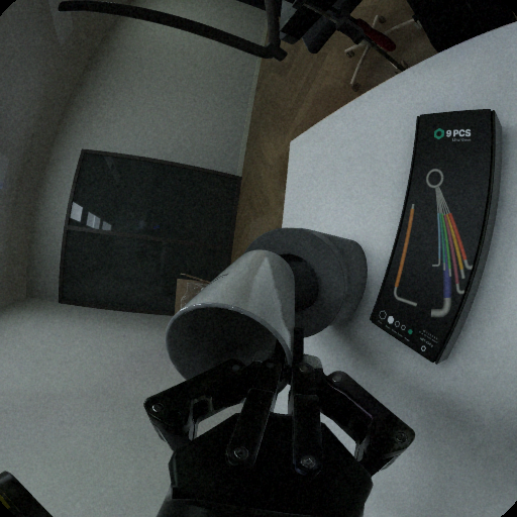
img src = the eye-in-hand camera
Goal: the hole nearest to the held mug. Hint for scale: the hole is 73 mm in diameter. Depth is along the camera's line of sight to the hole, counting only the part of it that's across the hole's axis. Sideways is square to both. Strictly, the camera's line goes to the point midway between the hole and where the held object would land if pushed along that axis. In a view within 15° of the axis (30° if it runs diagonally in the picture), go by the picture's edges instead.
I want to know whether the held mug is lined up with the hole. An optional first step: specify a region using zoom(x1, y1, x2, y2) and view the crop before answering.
zoom(140, 190, 400, 450)
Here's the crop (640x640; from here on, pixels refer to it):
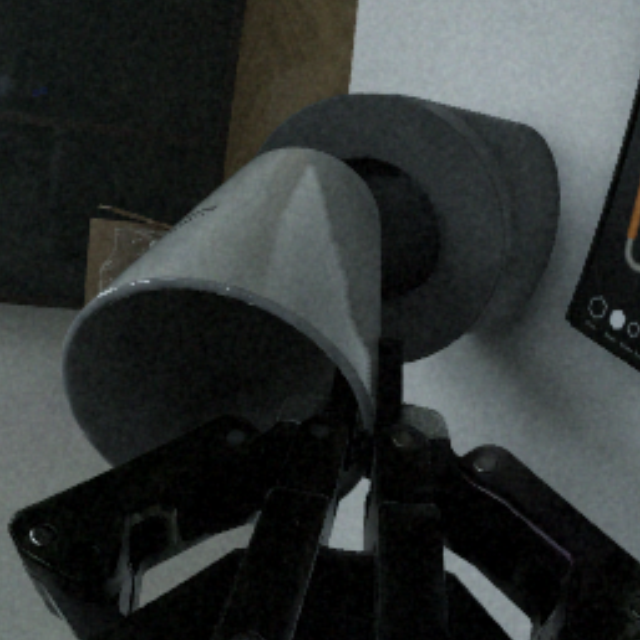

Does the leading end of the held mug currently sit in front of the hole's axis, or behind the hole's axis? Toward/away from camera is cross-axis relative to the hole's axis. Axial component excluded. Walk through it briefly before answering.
Leading end at (299, 224), hole at (361, 236)
Gap along the axis ≈ 24.7 mm
Pushed straight in, it lands at (320, 214)
Its miss has a component of 24.9 px away from the viewer
Scale that way ≈ 1.98 px/mm
Offset = 24.9 / 1.98 = 12.6 mm
Answer: behind

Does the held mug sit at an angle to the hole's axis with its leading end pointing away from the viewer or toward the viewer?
away
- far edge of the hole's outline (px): (300, 269)
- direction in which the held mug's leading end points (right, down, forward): [0.19, -0.32, 0.93]
